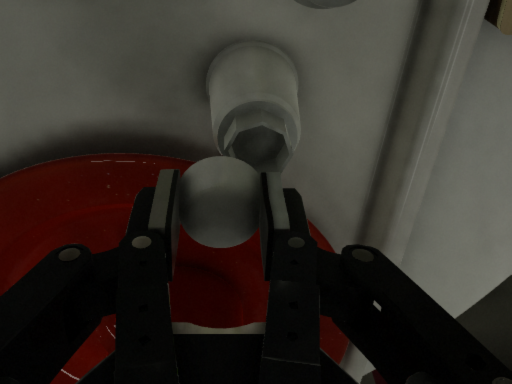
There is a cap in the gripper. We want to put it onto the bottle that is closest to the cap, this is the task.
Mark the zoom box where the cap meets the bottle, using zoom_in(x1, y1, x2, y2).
zoom_in(80, 60, 320, 300)
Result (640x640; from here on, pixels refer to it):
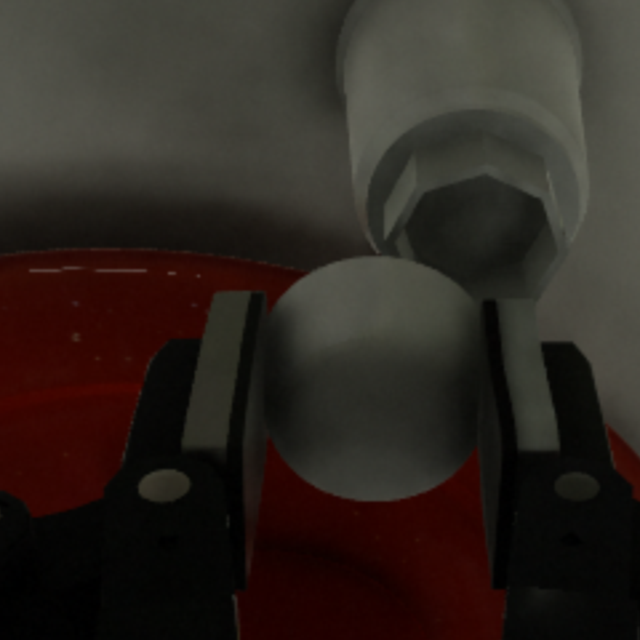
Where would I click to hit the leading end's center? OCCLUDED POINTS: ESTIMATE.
(376, 358)
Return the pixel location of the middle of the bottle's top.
(477, 247)
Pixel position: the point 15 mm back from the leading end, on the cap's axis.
(375, 422)
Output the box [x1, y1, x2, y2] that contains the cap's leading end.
[259, 257, 492, 451]
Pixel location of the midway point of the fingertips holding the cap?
(376, 346)
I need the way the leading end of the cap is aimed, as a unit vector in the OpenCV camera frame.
[-0.05, -0.54, 0.84]
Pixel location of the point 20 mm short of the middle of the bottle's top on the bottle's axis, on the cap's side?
(485, 323)
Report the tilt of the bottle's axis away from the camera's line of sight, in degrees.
30.1°
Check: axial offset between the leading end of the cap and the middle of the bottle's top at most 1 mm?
no
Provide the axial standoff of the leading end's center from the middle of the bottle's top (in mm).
14.2 mm
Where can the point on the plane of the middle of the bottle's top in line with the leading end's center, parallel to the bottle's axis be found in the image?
(377, 303)
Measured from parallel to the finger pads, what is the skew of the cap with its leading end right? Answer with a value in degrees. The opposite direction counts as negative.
0.1
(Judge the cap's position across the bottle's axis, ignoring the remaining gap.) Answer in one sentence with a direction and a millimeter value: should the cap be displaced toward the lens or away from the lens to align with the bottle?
It should be displaced 8.8 mm toward the lens.
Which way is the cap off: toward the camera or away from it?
Away from the camera, 8.8 mm.
